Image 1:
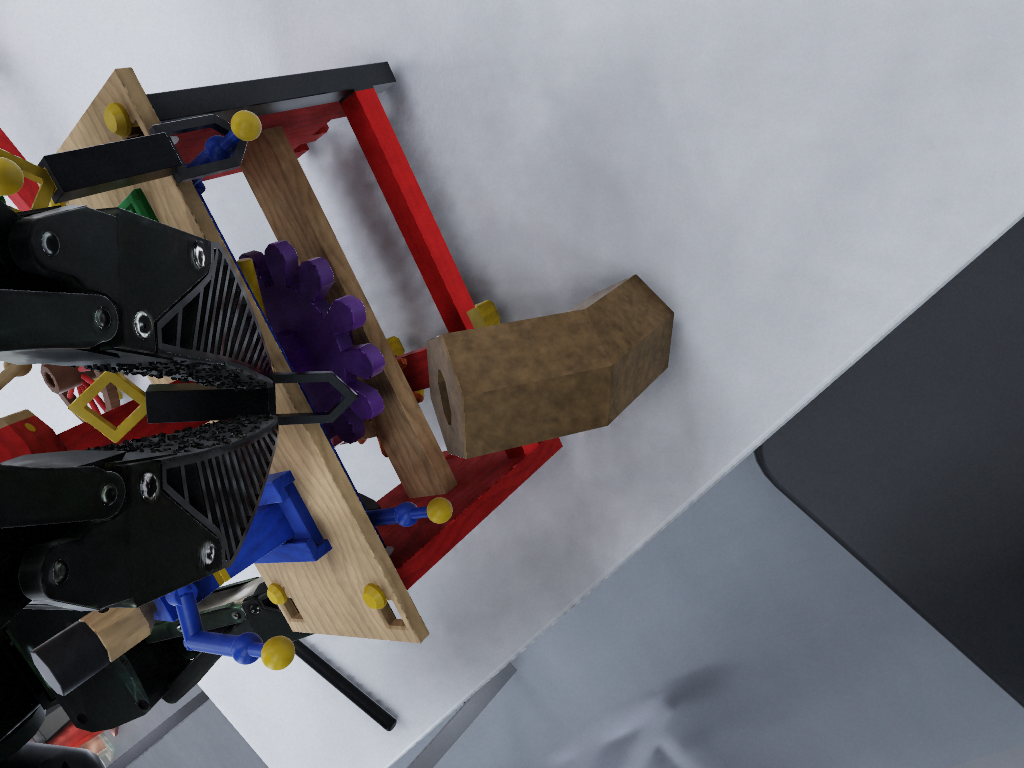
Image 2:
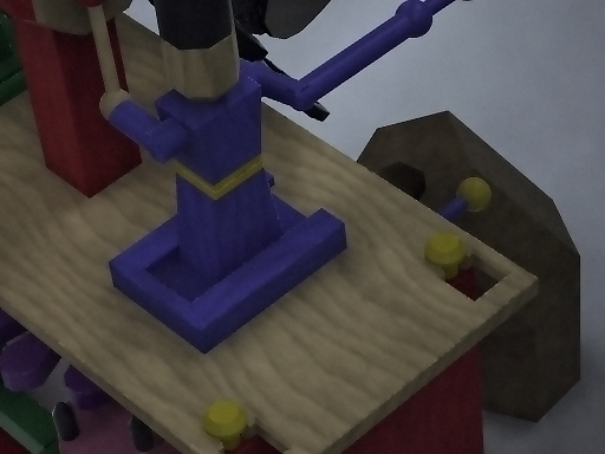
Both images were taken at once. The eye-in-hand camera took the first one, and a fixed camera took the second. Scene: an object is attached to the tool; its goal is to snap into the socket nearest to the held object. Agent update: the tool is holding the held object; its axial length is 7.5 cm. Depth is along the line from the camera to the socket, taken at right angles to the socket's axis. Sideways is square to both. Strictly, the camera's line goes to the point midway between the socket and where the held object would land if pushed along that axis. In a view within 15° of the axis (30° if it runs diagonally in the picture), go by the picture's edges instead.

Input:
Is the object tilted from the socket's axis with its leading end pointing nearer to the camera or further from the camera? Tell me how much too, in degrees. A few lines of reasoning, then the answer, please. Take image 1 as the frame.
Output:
If it were straight, the object would be seen about 84° from end-on
It's seen about 83° from end-on
Its back end leans 84 - 83 = 1° nearer to the camera, so its leading end points further from the camera
Answer: 1 deg further
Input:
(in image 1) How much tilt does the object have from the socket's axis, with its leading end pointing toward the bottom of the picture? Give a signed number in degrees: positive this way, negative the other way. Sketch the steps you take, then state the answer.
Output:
Leading end at [357, 395]
50 mm back along its center line: [173, 402]
If it were straight, that would be at [177, 431]
The difference has a component of 28.7 px toward the top of the picture
At about 3.63 px/mm, that's 28.7 / 3.63 = 7.9 mm
Its back end leans asin(7.9 / 50) = 9° that way, so its leading end points toward the bottom of the picture
Answer: 9
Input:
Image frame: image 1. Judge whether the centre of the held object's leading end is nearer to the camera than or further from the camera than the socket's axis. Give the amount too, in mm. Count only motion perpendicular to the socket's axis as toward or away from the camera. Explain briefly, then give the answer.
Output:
Image 1: leading end at [357, 395], socket at [444, 397]
Image 2: leading end at [326, 117], socket at [400, 184]
Let g be the gap along the axis, d the offset away from image 1's camera, and s the offset downward in image 1
s ≈ -5.7 mm
In image 1 it looks 25.2 mm out along the axis: 0.98 g + 0.22 d = 25.2
In image 2 it looks -1.5 mm across the axis (down is positive): 0.98 d - 0.19 s = -1.5
Solving: g = 26.3 mm, d = -2.6 mm
Answer: 2.6 mm nearer
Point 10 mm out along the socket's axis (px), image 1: [413, 403]
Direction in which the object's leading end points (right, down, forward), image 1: [0.94, -0.03, 0.33]
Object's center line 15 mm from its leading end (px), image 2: [282, 83]
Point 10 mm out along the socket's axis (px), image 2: [375, 165]
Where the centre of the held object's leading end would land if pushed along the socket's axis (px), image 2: [391, 169]
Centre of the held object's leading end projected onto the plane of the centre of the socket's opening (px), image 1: [442, 379]
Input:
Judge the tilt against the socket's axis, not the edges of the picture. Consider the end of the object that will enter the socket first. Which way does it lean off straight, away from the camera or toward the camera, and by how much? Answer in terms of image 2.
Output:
Toward the camera, 9°
